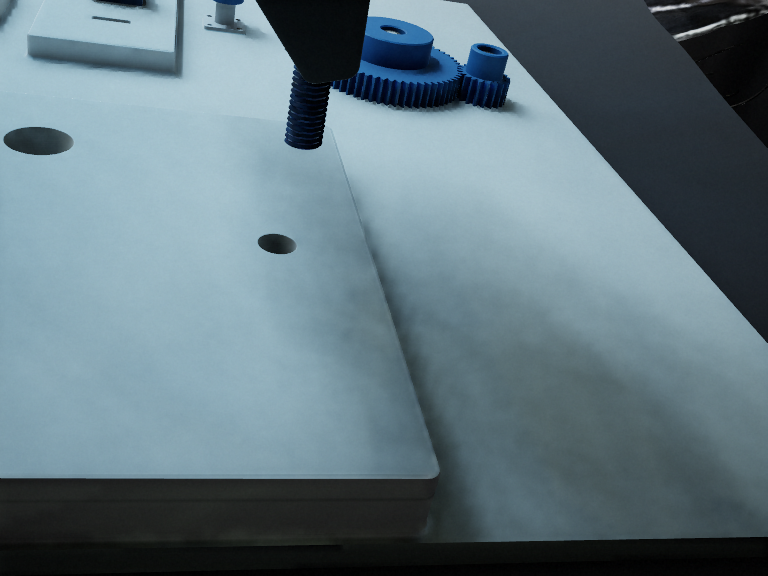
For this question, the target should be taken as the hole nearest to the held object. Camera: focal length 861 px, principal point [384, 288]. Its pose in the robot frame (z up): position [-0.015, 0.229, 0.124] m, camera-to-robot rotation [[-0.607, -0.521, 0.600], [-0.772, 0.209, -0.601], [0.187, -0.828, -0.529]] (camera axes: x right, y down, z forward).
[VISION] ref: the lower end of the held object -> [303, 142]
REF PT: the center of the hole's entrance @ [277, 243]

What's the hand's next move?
Shift the held object 2 mm left and 1 mm to the near side. Then slide it straight in.
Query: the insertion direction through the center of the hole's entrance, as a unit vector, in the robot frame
[0.00, 0.00, -1.00]
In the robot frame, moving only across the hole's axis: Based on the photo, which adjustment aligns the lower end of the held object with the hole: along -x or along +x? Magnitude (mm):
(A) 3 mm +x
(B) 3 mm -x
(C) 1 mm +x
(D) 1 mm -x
C
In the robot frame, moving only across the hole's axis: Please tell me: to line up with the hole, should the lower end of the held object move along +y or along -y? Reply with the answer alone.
+y
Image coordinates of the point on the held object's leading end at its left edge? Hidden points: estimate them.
[284, 139]
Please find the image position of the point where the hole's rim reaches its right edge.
[296, 246]
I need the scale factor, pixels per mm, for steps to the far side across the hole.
2.1
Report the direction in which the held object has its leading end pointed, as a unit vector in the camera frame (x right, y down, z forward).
[-0.18, 0.83, 0.53]
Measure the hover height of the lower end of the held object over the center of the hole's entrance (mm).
26
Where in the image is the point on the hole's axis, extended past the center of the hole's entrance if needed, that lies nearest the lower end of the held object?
[291, 141]
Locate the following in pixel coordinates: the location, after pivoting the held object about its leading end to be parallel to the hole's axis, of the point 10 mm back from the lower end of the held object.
[309, 99]
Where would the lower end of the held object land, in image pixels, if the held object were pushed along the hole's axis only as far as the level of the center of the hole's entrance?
[288, 243]
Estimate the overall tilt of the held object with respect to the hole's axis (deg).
1
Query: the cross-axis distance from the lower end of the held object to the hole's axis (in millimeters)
3
